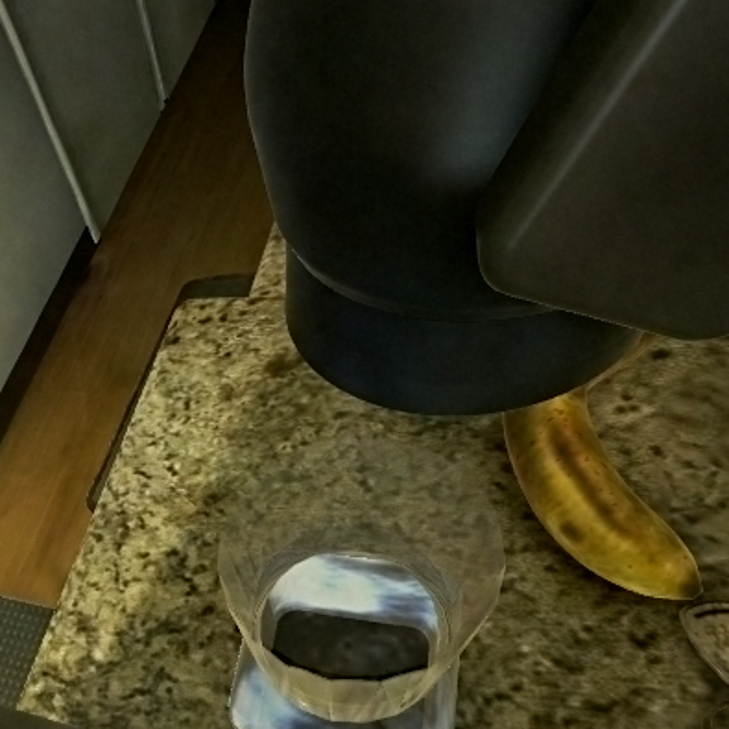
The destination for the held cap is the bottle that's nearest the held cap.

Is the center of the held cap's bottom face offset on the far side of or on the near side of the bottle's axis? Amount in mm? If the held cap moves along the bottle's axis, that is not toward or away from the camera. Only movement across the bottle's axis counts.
far side, 33.3 mm

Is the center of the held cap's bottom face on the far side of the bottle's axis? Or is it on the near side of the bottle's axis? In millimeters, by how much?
far side, 33.3 mm

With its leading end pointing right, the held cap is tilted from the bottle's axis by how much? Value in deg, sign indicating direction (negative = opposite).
-1

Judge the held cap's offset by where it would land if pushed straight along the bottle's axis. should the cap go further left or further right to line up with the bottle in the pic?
further left

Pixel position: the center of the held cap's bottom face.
x=454, y=284

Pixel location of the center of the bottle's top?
x=350, y=543

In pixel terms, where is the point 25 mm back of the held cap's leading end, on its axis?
x=516, y=47

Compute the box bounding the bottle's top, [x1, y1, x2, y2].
[219, 435, 503, 676]

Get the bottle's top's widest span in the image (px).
283 px

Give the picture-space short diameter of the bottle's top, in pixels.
240 px

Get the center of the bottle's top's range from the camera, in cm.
8.4 cm

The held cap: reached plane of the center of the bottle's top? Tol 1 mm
no

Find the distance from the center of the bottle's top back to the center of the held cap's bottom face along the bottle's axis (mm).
18.7 mm

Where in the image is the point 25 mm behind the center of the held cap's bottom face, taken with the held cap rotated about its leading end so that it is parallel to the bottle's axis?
x=509, y=48

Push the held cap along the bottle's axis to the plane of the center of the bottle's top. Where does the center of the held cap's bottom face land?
x=432, y=382
